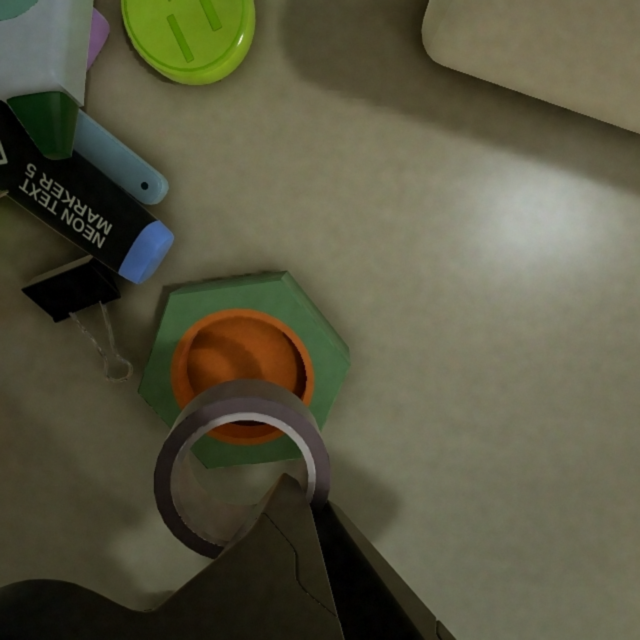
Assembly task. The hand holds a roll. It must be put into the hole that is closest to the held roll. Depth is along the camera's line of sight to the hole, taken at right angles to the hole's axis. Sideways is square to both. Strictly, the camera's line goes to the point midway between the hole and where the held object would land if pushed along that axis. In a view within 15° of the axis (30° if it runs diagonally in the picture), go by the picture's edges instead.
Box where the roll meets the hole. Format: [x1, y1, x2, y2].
[110, 270, 420, 580]
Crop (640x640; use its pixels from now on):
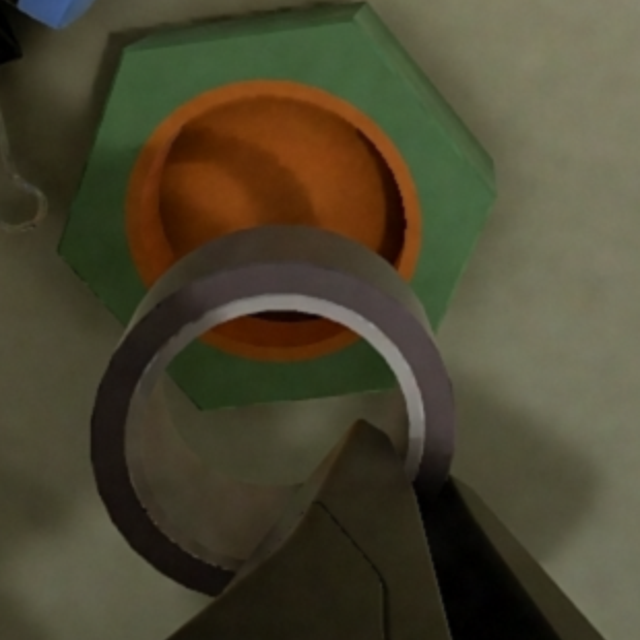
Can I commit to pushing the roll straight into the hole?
No. Swing the roll's tail end 6° to the left and 9° away from the viewer, pivoting on its leading end. Move the roll 9.4 mm to the left. Then push it straight in.
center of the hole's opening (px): (272, 225)
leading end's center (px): (281, 377)
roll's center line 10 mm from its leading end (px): (279, 415)
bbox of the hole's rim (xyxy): [140, 95, 405, 347]
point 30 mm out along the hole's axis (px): (225, 310)
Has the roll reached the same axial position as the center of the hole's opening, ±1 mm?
no
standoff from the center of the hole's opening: 37.5 mm
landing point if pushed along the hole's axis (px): (326, 255)
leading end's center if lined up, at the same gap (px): (209, 338)
